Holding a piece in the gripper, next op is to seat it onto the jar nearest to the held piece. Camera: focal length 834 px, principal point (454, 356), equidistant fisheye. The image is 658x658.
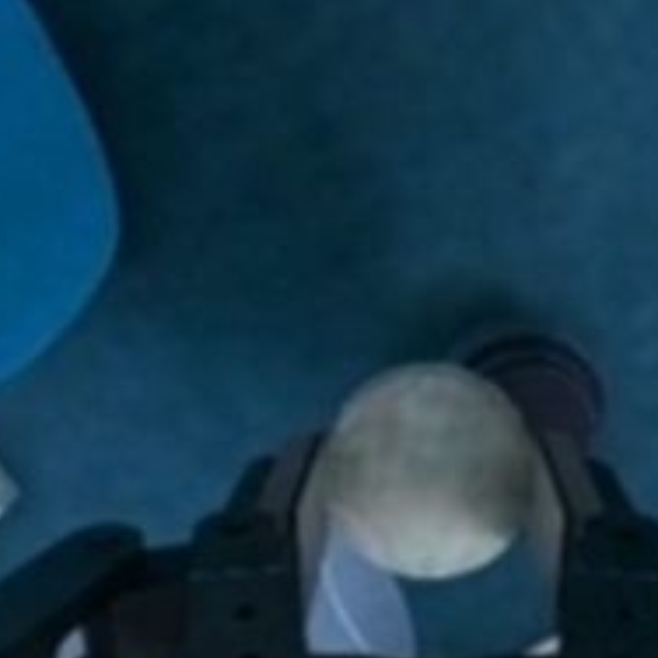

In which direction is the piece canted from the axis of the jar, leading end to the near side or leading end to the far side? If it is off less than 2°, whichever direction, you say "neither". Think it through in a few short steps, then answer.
If it were straight, the piece would be seen about 24° from end-on
It's seen about 16° from end-on
Its back end leans 24 - 16 = 8° to the near side, so its leading end points to the far side
=> Far side
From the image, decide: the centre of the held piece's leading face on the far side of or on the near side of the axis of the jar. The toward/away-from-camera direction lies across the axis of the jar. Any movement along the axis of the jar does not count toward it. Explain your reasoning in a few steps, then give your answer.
Leading end at (429, 463), jar at (528, 431)
Gap along the axis ≈ 29.3 mm
Pushed straight on, it lands at (431, 411)
Its miss has a component of 31.9 px to the near side
Scale that way ≈ 4.06 px/mm
Offset = 31.9 / 4.06 = 7.9 mm
=> Near side
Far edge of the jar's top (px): (534, 497)
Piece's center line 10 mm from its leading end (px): (429, 478)
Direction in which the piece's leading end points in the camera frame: [-0.03, -0.15, 0.99]
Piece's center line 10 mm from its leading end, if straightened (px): (428, 486)
